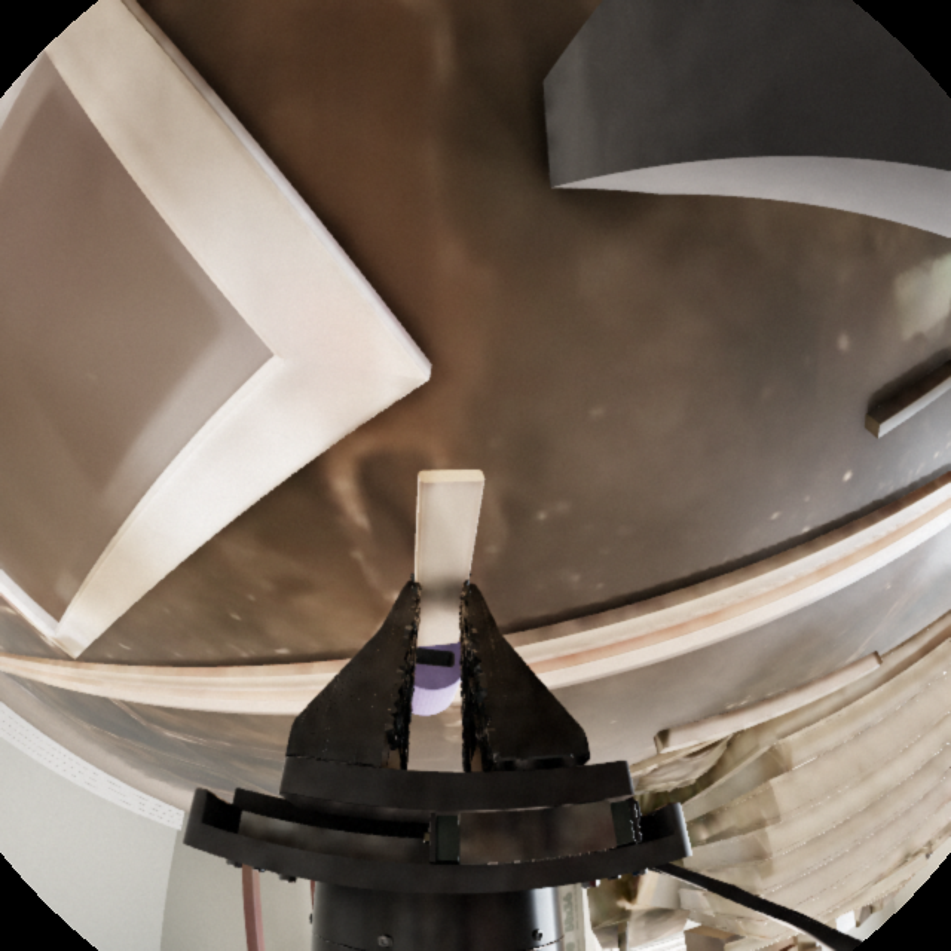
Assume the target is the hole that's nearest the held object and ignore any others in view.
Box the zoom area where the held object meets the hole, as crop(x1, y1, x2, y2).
crop(300, 510, 540, 750)
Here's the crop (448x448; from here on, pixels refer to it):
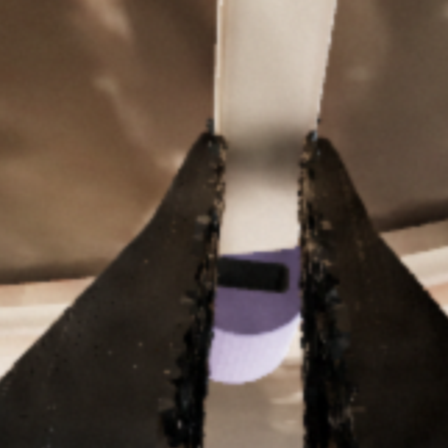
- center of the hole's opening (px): [243, 274]
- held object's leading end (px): [254, 241]
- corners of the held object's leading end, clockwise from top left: [211, 234], [292, 226], [297, 247], [214, 255]
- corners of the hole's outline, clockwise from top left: [202, 255], [286, 264], [285, 292], [200, 283]
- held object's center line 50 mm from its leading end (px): [269, 82]
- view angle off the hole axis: 30°
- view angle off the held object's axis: 33°
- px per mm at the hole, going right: 4.2
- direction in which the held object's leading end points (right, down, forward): [-0.12, 0.82, 0.56]
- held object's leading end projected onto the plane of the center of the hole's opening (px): [243, 284]
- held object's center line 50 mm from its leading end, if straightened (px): [293, 90]

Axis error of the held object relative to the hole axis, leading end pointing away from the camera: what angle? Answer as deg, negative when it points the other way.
0

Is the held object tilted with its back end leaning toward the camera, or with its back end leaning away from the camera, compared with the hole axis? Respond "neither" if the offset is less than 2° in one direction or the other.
neither

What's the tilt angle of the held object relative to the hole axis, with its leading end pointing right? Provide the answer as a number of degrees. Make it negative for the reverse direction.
5

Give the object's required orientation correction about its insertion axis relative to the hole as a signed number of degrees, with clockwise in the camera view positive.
11°

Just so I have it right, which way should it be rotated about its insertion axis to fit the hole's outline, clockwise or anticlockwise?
Clockwise

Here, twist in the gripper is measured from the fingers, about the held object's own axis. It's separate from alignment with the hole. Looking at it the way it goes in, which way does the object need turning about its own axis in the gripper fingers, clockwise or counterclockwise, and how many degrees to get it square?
11° clockwise

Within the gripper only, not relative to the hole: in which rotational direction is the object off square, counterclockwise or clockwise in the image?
Counterclockwise

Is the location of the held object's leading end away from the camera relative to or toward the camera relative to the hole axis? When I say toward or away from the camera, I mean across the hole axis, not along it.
toward
